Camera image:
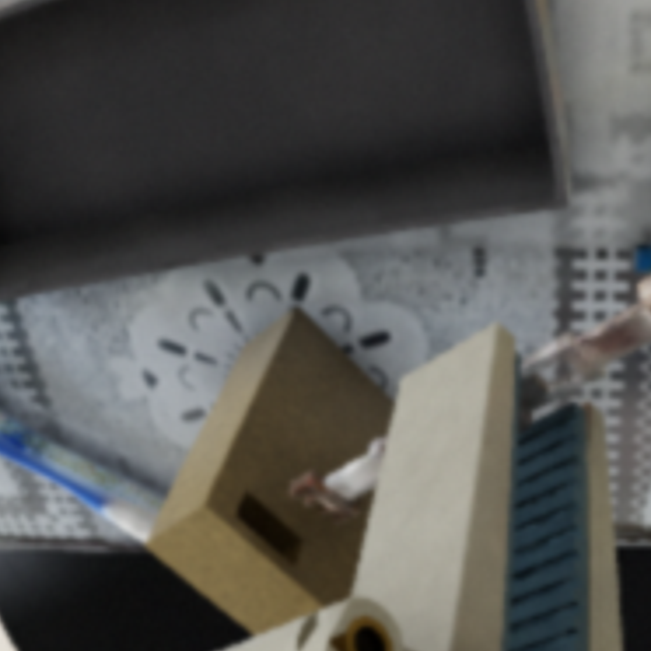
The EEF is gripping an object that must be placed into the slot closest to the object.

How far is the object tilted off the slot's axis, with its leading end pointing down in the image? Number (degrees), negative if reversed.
-2
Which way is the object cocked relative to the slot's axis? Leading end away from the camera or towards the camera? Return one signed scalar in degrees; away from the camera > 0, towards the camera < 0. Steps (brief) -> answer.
If it were straight, the object would be seen about 53° from end-on
It's seen about 48° from end-on
Its tail end leans 53 - 48 = 5° towards the camera, so its leading end points away from the camera
Answer: +5
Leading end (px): (314, 503)
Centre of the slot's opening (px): (270, 528)
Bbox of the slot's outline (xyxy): [235, 489, 303, 567]
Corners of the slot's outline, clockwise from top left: (245, 489), (303, 540), (295, 567), (235, 515)
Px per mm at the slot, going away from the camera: 3.3
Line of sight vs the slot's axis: 50°
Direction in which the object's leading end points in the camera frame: [-0.73, 0.37, 0.58]
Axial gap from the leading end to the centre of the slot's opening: 11.5 mm
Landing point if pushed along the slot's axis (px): (273, 527)
